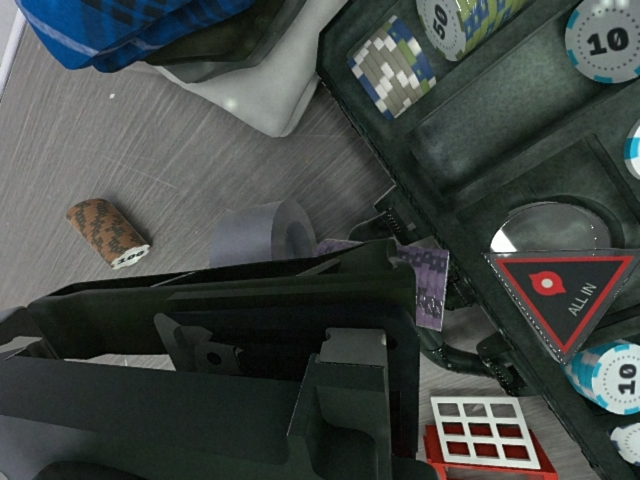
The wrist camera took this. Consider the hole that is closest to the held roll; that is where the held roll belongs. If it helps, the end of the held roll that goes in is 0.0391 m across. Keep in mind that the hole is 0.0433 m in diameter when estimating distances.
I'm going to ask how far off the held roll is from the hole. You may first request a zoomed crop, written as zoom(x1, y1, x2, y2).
zoom(220, 170, 510, 460)
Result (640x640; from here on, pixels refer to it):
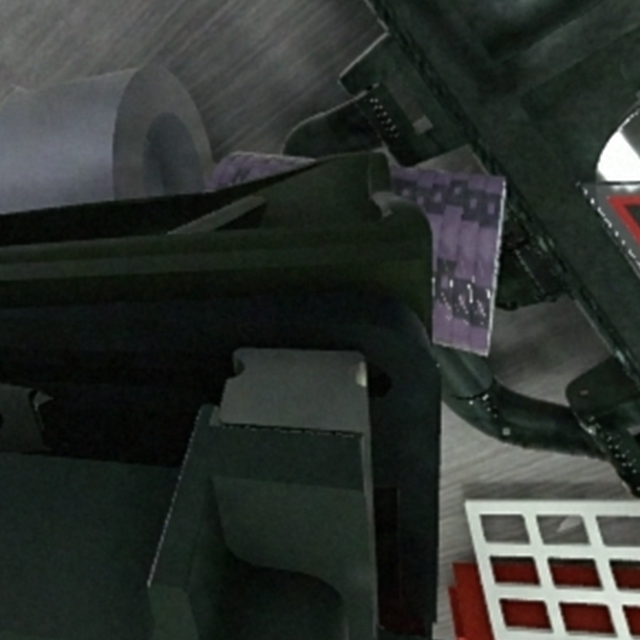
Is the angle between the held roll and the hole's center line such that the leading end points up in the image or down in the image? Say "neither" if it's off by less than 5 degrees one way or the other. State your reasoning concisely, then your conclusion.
Leading end at [232, 219]
50 mm back along its center line: [417, 250]
If it were straight, that would be at [418, 201]
The difference has a component of 45.8 px down in the image
At about 4.1 px/mm, that's 45.8 / 4.1 = 11.2 mm
Its tail end leans asin(11.2 / 50) = 13° that way, so its leading end points up in the image
=> up
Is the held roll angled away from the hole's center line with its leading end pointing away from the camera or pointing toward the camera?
away
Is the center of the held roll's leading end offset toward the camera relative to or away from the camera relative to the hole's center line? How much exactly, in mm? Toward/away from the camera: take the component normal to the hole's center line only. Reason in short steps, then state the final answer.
Leading end at [232, 219], hole at [178, 189]
Gap along the axis ≈ 11.8 mm
Pushed straight in, it lands at [194, 223]
Its miss has a component of 12.1 px away from the camera
Scale that way ≈ 1.31 px/mm
Offset = 12.1 / 1.31 = 9.2 mm
=> away, 9.2 mm
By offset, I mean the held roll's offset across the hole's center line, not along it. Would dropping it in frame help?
No
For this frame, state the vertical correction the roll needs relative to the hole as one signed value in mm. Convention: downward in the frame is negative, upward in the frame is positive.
+10.3 mm
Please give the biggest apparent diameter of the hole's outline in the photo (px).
158 px
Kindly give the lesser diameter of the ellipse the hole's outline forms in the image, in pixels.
61 px
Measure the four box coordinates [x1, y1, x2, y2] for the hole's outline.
[142, 111, 206, 268]
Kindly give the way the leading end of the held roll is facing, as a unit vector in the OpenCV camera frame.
[-0.86, -0.08, 0.50]
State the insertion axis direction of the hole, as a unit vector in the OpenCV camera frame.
[-0.94, 0.13, 0.30]
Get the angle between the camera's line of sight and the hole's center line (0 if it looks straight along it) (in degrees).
67 degrees
